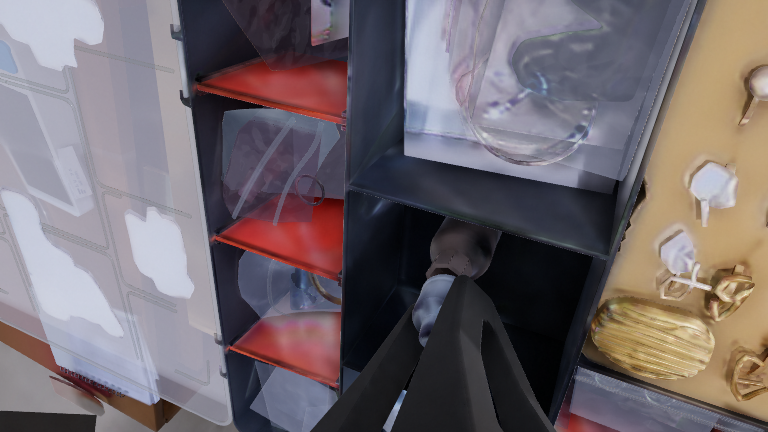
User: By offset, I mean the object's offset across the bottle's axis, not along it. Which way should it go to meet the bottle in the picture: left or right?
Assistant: Left
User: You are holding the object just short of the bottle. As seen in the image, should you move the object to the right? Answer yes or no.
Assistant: No
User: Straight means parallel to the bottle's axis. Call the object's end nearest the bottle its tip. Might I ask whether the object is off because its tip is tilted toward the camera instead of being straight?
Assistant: No
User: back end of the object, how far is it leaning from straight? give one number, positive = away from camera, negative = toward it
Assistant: -5°
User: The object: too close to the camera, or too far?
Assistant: Too far
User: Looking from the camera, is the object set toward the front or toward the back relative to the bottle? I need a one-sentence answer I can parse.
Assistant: It is set toward the back.
